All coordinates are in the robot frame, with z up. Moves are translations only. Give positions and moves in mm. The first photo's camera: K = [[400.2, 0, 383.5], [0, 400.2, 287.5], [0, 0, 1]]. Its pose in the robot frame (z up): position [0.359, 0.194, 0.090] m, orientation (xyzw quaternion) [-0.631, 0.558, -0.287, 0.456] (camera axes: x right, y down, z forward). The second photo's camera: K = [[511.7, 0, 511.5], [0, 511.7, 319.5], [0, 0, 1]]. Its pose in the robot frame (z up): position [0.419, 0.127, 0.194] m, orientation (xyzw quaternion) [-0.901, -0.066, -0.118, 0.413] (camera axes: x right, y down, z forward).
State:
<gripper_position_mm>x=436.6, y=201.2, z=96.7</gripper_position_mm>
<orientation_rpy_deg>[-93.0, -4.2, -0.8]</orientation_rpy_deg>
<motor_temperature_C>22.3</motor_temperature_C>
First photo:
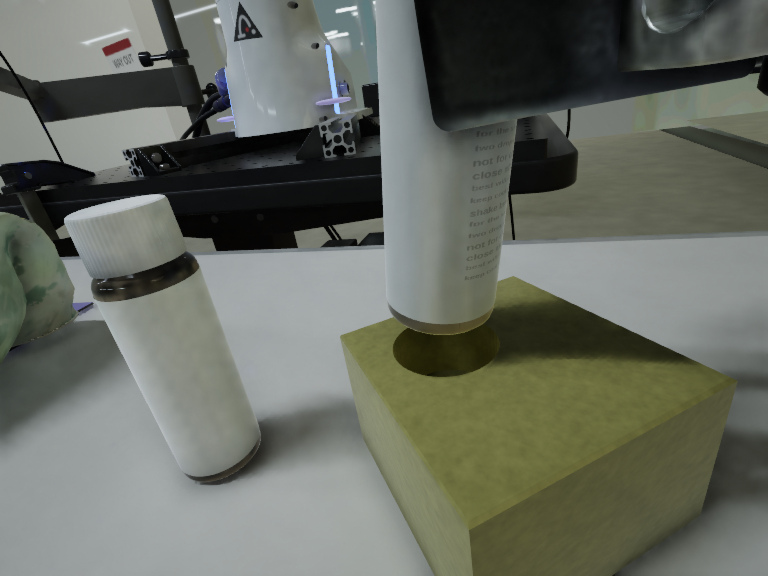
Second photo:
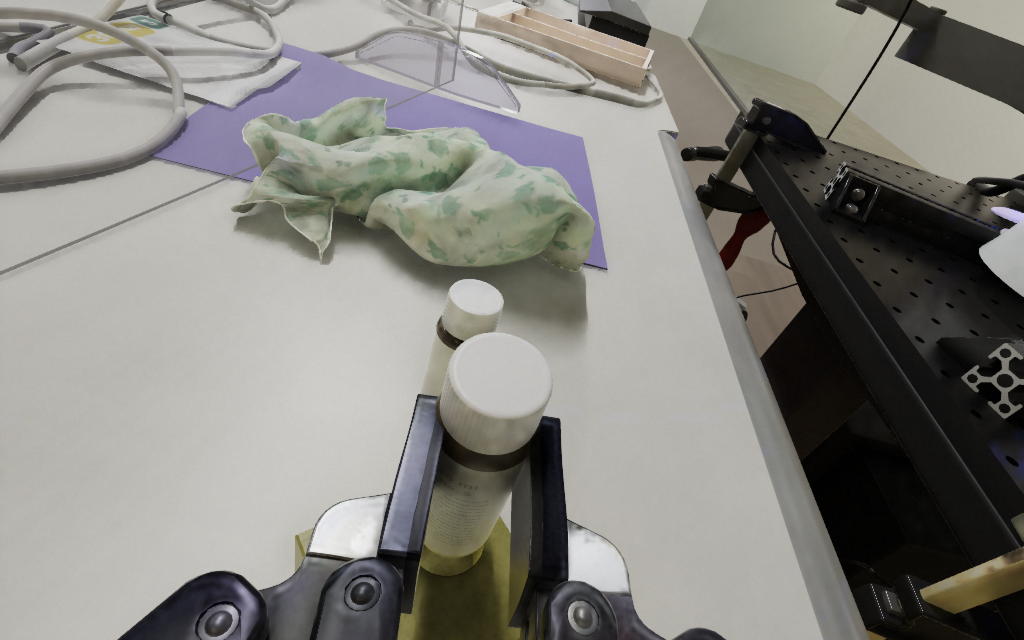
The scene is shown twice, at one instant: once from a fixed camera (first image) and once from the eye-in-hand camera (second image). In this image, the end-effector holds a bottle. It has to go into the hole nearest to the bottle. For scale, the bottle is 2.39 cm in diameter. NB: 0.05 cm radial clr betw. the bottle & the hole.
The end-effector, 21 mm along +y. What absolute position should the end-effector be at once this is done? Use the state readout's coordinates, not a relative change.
x=436.6, y=222.2, z=96.7
